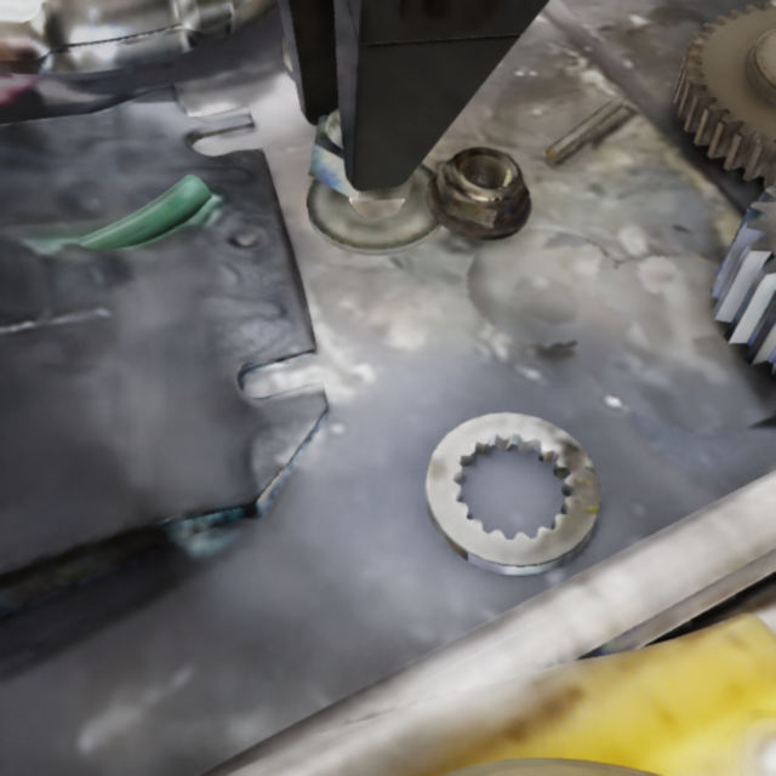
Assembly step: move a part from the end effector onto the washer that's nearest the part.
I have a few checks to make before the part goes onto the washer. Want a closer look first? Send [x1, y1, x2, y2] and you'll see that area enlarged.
[210, 60, 480, 330]
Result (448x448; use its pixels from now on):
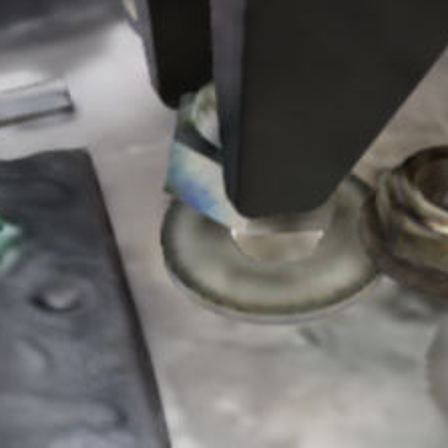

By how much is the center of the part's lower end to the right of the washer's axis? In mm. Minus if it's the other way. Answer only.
-3.4

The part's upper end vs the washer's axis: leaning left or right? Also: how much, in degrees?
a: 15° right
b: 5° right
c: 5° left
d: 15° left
a

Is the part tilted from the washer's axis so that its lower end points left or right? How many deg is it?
left, 15°

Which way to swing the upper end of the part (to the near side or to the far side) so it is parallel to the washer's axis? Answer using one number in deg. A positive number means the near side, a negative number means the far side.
12

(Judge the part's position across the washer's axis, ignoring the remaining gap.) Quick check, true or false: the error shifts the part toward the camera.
False

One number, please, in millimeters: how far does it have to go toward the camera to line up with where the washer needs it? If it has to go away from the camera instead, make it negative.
+0.6 mm
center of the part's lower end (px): (247, 187)
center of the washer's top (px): (277, 229)
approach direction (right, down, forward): [0.01, 0.58, 0.81]
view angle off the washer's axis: 48°
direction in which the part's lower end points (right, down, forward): [-0.25, 0.72, 0.65]
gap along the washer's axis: 6.3 mm
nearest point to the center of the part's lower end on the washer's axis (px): (276, 189)
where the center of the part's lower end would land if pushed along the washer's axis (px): (249, 227)
